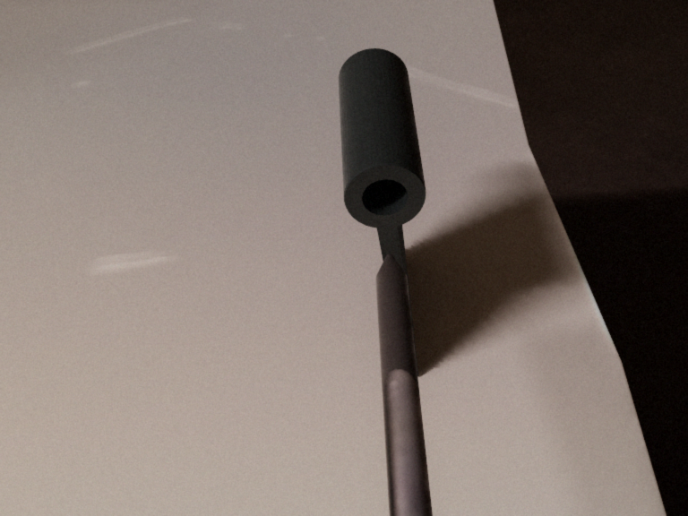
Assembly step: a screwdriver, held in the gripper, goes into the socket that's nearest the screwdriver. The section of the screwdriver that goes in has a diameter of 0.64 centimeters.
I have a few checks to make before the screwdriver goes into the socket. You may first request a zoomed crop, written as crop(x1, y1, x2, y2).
crop(240, 150, 480, 390)
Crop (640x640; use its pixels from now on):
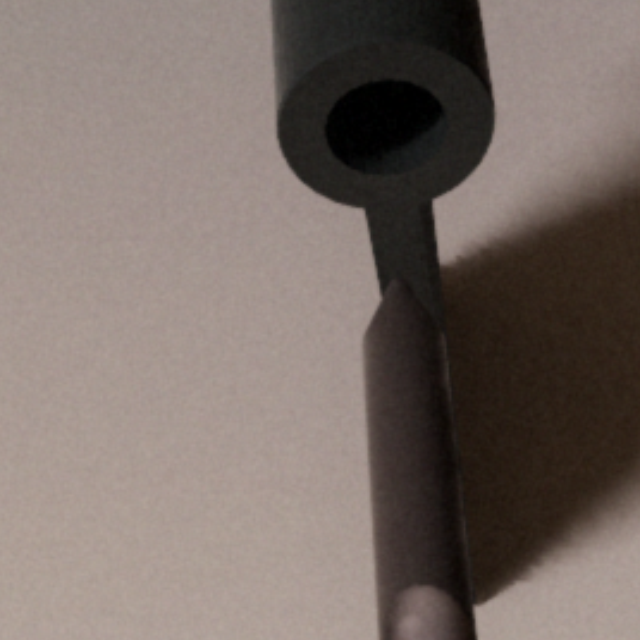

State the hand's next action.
Swing the screwdriver's rear end 8° away from the camera, pivoting on its leading end. Move the screwdriver 4.1 mm toward the camera. Then slide it straight in.

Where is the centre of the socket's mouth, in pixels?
(386, 128)

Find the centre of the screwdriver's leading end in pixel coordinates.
(398, 286)

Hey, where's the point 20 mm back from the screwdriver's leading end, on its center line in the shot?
(411, 441)

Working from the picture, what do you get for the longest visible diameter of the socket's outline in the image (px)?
123

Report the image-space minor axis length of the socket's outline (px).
95

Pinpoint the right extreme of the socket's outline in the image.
(448, 122)

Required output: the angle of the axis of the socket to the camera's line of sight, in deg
39

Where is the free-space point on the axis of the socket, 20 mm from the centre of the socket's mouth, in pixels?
(402, 292)

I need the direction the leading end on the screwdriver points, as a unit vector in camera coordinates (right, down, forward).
[-0.01, -0.57, 0.82]

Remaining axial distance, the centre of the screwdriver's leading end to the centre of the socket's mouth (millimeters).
14.9 mm

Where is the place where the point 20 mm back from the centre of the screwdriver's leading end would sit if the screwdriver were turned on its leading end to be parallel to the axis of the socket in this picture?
(416, 470)

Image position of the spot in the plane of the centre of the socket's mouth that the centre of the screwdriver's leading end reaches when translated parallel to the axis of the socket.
(387, 166)

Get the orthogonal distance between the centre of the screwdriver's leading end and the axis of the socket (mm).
4.2
